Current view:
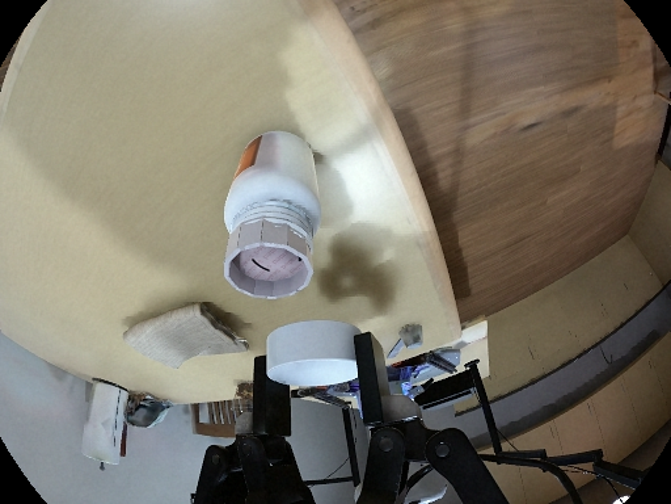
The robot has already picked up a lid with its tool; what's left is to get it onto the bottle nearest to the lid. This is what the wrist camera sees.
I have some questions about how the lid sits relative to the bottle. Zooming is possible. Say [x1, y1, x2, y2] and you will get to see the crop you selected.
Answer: [110, 170, 400, 460]
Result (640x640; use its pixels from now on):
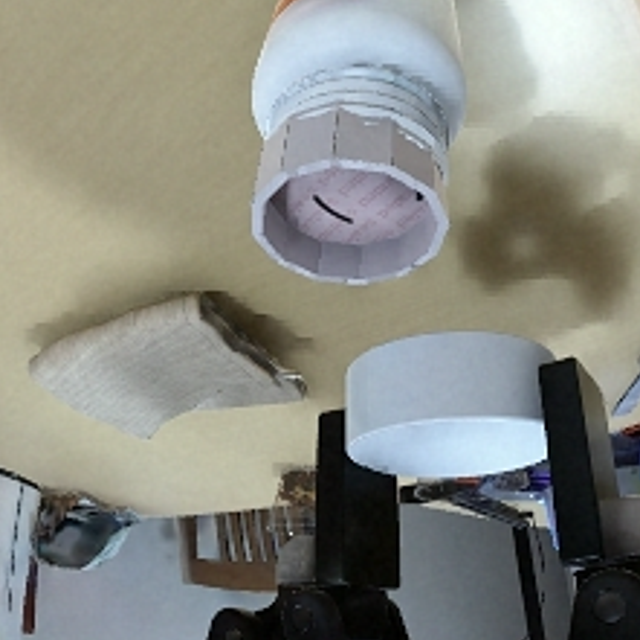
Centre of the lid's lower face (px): [452, 377]
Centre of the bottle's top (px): [348, 230]
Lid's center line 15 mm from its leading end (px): [457, 445]
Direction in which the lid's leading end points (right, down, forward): [-0.10, -0.74, 0.66]
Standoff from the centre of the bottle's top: 19.4 mm
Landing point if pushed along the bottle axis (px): [445, 299]
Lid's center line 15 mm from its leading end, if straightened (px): [459, 445]
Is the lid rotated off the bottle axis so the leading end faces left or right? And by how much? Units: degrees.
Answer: Right, 1°
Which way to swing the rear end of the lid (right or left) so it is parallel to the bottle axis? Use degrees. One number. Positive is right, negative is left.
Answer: 1
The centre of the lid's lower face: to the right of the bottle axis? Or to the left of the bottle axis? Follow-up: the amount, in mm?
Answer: Right, 19.5 mm
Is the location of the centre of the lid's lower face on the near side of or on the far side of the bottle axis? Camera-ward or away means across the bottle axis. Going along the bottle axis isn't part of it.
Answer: Far side
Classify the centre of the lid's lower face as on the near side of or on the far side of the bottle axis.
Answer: Far side
